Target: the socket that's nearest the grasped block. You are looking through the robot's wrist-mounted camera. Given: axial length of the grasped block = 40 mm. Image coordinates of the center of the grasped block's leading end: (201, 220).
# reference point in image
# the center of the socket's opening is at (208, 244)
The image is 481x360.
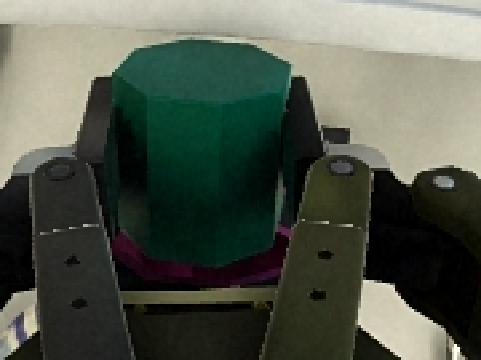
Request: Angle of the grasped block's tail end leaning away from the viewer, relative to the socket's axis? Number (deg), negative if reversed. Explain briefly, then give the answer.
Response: If it were straight, the grasped block would be seen about 69° from end-on
It's seen about 57° from end-on
Its tail end leans 69 - 57 = 12° toward the viewer, so its leading end points away from the viewer
=> -12
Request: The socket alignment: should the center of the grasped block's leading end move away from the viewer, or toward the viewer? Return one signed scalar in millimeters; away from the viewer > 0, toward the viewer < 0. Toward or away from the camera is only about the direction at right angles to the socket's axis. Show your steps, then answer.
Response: Leading end at (201, 220), socket at (208, 244)
Gap along the axis ≈ 7.8 mm
Pushed straight in, it lands at (200, 250)
Its miss has a component of 6.1 px toward the viewer
Scale that way ≈ 1.57 px/mm
Offset = 6.1 / 1.57 = 3.9 mm
=> 3.9
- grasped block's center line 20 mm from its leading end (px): (202, 147)
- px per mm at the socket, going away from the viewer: 1.5
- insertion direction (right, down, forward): [-0.02, 0.95, 0.32]
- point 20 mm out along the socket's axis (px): (210, 168)
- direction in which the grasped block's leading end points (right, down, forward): [-0.02, 0.86, 0.51]
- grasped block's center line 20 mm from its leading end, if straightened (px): (202, 141)
